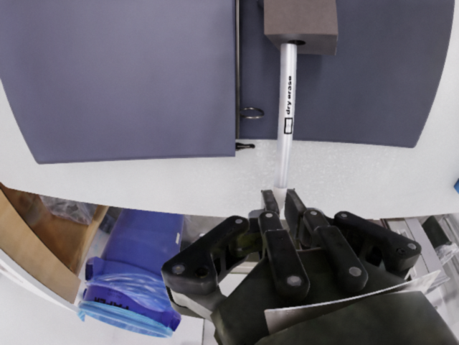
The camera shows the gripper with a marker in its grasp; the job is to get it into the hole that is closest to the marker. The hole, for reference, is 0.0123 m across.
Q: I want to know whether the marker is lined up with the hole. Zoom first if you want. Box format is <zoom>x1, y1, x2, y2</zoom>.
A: <zoom>250, 0, 350, 100</zoom>
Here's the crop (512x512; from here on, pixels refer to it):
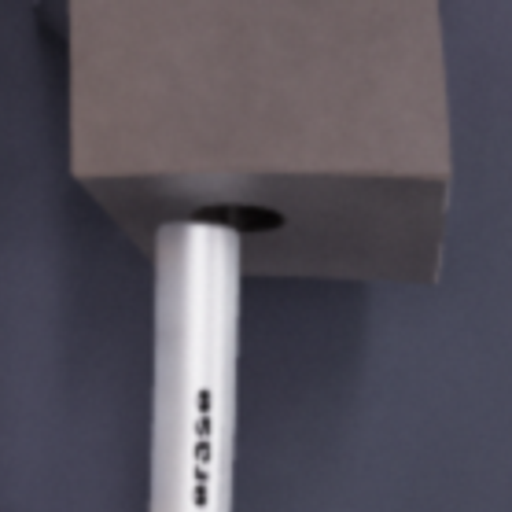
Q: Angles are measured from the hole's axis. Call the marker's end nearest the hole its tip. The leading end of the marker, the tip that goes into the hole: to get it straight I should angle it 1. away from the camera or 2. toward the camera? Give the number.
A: 1
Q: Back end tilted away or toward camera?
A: away
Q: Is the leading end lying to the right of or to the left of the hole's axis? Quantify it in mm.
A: 5 mm left
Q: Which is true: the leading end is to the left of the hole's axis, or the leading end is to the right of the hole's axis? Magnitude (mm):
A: 5 mm left
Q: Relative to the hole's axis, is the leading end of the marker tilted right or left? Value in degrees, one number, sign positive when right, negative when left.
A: +1
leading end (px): (197, 227)
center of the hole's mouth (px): (237, 218)
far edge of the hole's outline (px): (237, 231)
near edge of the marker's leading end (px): (196, 220)
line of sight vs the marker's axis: 80 degrees
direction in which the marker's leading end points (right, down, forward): [0.00, -0.91, -0.41]
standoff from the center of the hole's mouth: 2 mm
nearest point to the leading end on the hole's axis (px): (238, 234)
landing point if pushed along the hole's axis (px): (197, 211)
